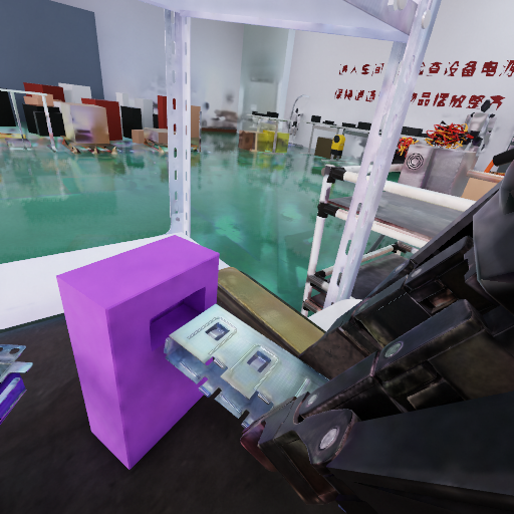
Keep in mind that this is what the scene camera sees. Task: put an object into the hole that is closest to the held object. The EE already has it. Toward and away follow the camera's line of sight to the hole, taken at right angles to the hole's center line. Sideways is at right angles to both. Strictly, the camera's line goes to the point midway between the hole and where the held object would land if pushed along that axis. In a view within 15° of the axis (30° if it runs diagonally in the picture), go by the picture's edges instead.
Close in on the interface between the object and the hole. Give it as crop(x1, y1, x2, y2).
crop(130, 220, 340, 430)
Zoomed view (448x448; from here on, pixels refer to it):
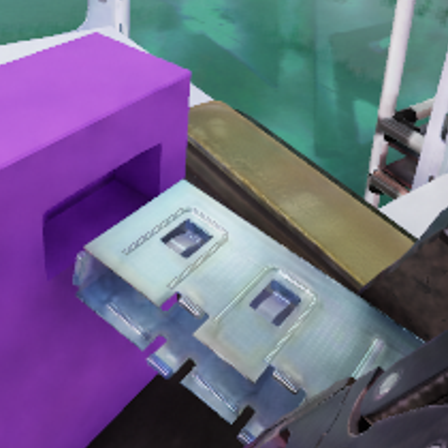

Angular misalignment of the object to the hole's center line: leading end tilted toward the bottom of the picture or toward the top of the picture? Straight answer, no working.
up

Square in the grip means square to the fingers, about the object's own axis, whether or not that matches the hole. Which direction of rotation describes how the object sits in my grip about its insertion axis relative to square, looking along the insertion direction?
Clockwise

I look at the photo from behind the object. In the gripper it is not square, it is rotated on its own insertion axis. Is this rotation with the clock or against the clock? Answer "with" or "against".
with

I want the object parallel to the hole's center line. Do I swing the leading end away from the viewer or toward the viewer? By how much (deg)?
away, 8.2 degrees

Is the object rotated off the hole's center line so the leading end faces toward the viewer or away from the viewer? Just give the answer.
toward

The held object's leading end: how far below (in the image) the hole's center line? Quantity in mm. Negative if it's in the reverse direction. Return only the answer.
+2.1

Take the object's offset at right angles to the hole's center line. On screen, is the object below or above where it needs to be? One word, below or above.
below

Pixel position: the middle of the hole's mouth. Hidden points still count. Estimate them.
(107, 206)

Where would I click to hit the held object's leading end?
(127, 230)

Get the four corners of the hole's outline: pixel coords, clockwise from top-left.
(41, 211), (161, 140), (159, 202), (46, 282)

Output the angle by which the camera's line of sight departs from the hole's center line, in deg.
55.7 degrees

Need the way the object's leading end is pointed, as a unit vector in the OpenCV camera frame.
[-0.80, -0.49, 0.35]

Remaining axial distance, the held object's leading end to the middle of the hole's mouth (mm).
6.0 mm

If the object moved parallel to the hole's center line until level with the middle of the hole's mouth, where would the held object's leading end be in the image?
(108, 218)
